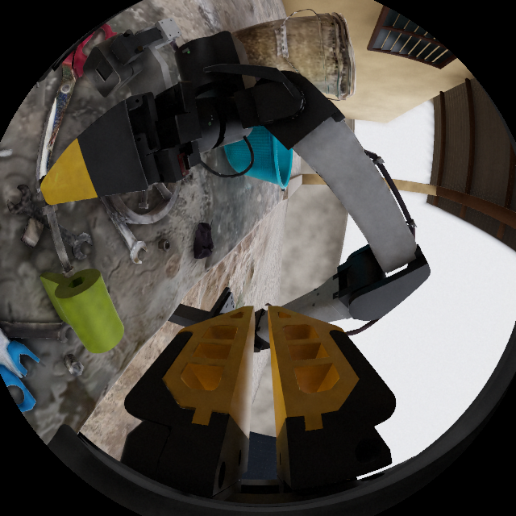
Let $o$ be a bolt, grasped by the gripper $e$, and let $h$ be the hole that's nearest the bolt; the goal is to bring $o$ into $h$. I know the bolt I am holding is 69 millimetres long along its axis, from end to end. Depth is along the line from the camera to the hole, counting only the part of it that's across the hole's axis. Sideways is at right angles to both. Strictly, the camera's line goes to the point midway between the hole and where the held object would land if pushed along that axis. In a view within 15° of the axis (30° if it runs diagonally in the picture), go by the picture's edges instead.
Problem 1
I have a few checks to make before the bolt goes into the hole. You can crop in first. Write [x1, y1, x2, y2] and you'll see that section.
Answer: [30, 210, 130, 310]
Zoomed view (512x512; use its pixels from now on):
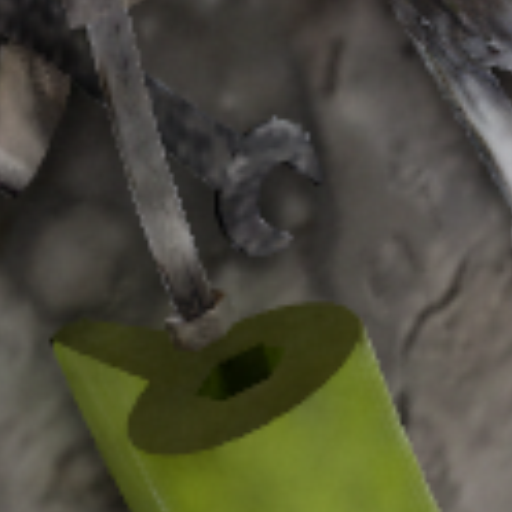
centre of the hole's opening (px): (240, 371)
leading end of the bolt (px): (205, 332)
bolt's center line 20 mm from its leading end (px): (155, 196)
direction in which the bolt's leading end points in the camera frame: [0.01, 0.89, 0.45]
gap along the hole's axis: 6.1 mm
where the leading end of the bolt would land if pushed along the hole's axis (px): (221, 371)
